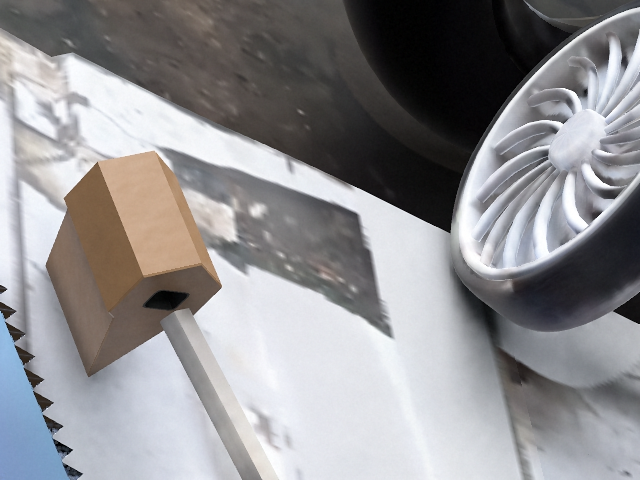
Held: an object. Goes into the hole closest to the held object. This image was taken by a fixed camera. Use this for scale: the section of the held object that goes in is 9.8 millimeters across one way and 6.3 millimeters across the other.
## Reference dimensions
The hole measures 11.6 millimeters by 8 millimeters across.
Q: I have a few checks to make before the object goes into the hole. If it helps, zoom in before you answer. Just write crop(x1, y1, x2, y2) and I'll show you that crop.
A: crop(80, 250, 240, 410)
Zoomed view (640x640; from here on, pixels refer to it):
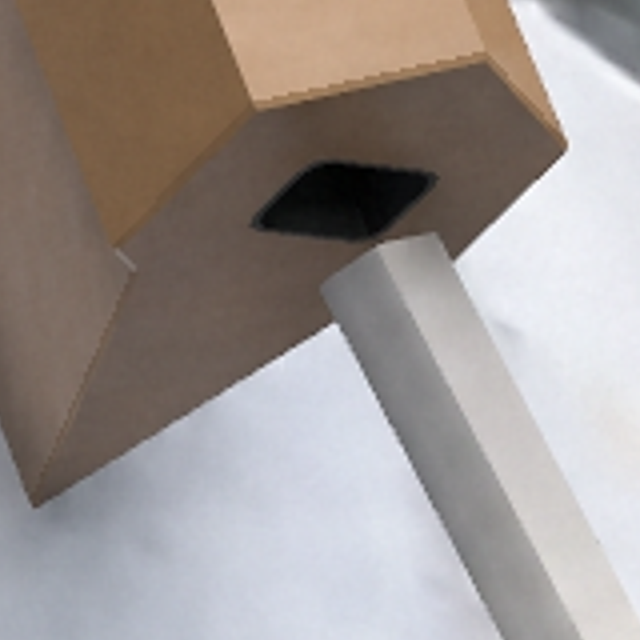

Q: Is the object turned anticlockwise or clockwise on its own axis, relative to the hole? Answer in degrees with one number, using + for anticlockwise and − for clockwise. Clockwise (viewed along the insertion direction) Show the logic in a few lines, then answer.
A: Across its leading end, its midline runs from (342, 277) to (407, 231)
Matched to the hole, that would run from (347, 277) to (402, 231)
So it's rolled about 11° clockwise
Answer: -11

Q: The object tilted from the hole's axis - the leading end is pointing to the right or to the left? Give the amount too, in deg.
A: Left, 5 degrees

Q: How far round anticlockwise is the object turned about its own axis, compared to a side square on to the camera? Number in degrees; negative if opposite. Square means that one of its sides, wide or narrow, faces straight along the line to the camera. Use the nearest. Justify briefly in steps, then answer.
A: Across its leading end, its midline runs from (342, 277) to (407, 231)
Square to the camera, that would run from (335, 275) to (414, 233)
So it's rolled about 28° anticlockwise
Answer: 28

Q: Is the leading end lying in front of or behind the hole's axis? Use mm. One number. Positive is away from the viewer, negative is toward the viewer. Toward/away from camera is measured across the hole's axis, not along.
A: 1.6

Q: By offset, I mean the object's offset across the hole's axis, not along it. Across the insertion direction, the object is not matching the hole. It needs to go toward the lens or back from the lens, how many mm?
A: Toward the lens, 1.6 mm.

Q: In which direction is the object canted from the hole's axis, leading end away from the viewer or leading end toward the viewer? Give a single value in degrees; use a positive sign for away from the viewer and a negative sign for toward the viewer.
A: -13
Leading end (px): (374, 254)
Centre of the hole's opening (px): (344, 201)
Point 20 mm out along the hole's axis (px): (439, 435)
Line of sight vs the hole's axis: 61 degrees
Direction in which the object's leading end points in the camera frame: [-0.47, -0.84, 0.26]
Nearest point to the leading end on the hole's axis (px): (363, 247)
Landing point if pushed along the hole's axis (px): (356, 208)
